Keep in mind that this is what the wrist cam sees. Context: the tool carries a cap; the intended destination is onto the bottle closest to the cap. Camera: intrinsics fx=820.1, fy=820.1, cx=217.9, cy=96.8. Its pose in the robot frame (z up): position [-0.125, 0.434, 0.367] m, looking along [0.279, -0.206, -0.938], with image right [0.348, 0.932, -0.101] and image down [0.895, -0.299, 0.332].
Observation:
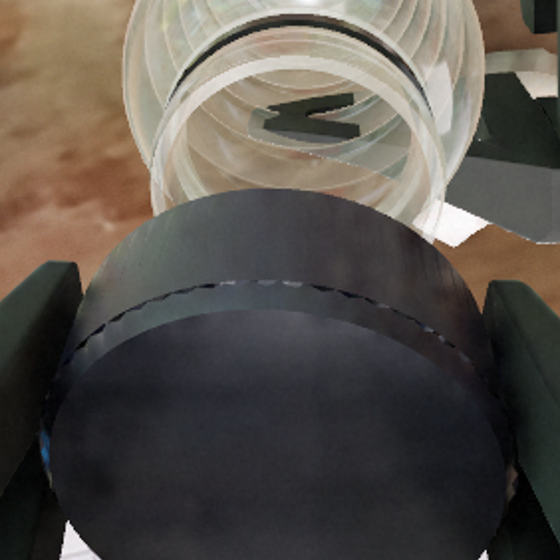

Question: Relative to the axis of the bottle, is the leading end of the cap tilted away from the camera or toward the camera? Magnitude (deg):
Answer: Toward, 6°

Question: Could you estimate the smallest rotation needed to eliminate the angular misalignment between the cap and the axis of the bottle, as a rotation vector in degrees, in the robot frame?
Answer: [-2, -6, 0]

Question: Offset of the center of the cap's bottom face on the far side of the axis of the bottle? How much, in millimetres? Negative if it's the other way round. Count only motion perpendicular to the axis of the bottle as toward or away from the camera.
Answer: +4

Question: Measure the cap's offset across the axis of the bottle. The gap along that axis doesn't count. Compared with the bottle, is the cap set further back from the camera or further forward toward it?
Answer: Further back

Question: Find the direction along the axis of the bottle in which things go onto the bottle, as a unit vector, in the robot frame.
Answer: [0.00, 0.00, -1.00]

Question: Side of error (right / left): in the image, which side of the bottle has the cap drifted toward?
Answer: Left

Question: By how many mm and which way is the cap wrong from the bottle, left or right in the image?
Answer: 1 mm left

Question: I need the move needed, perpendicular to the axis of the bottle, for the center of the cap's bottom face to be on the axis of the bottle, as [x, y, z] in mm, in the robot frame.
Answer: [-3.0, 2.4, 0.0]

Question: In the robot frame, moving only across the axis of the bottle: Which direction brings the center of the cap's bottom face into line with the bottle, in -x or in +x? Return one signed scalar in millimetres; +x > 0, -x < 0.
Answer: -3

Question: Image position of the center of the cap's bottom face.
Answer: (277, 361)

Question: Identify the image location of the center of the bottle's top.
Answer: (294, 196)

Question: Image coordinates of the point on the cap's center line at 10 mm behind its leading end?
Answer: (273, 448)

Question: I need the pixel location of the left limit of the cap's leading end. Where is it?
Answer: (76, 347)

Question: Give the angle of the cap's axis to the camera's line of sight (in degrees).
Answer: 43°

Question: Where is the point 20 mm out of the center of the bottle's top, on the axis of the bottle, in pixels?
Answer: (292, 283)

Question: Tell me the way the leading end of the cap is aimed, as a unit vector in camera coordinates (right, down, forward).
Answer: [0.10, -0.43, 0.90]

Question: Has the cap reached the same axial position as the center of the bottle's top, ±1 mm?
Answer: No

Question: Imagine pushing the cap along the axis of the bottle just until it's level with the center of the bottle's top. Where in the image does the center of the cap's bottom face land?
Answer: (284, 222)
